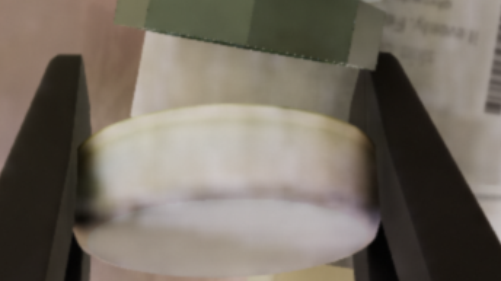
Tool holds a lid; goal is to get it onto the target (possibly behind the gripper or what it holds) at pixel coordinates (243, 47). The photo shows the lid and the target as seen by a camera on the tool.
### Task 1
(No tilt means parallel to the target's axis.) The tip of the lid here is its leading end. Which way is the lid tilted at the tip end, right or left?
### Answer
Left
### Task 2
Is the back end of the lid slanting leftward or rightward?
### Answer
It slants rightward.
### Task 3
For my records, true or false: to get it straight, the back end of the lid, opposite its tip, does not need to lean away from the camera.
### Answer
False
